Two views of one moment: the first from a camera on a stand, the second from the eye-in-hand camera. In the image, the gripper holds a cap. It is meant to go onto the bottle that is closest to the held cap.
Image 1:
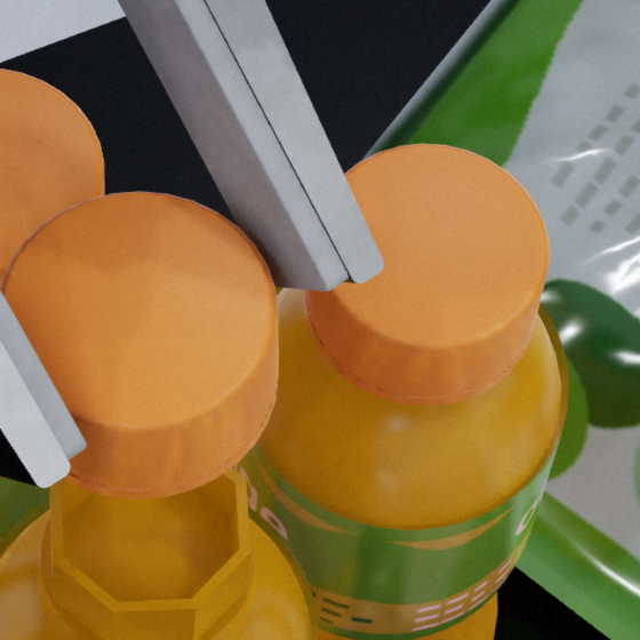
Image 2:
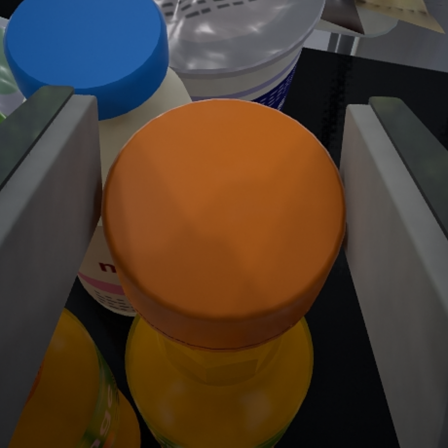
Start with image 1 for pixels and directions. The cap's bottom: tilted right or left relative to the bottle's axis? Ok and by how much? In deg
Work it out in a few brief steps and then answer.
Bottom at (141, 378)
10 mm back along its center line: (139, 338)
If it were straight, that would be at (143, 340)
The difference has a component of 4.0 px left
At about 8.67 px/mm, that's 4.0 / 8.67 = 0.5 mm
Its tail end leans asin(0.5 / 10) = 3° that way, so its bottom points right
Answer: 3° right
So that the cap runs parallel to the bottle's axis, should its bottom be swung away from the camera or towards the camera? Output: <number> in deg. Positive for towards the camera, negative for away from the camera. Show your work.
If it were straight, the cap would be seen about 26° from end-on
It's seen about 28° from end-on
Its tail end leans 28 - 26 = 2° away from the camera, so its bottom points towards the camera
Answer: -2
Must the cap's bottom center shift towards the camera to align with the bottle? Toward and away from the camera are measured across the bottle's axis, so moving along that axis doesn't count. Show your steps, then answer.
Image 1: bottom at (141, 378), bottle at (150, 519)
Image 2: bottom at (222, 245), bottle at (221, 302)
Let g be the gap along the axis, d the offset away from image 1's camera, and s the offset to the right in image 1
s ≈ -2.0 mm
In image 1 it looks 16.6 mm out along the axis: 0.4 g + 0.92 d + 0.01 s = 16.6
In image 2 it looks 8.5 mm out along the axis: 0.32 g - 0.74 d + 0.6 s = 8.5
Solving: g = 35.9 mm, d = 2.4 mm
Answer: Yes
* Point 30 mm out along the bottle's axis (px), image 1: (156, 419)
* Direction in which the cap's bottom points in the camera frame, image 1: [-0.09, 0.49, 0.87]
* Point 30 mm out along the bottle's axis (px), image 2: (222, 242)
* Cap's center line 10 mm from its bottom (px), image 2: (224, 220)
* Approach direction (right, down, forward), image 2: [-0.04, 0.51, 0.86]
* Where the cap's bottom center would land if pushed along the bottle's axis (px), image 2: (220, 317)
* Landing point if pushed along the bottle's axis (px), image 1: (135, 501)
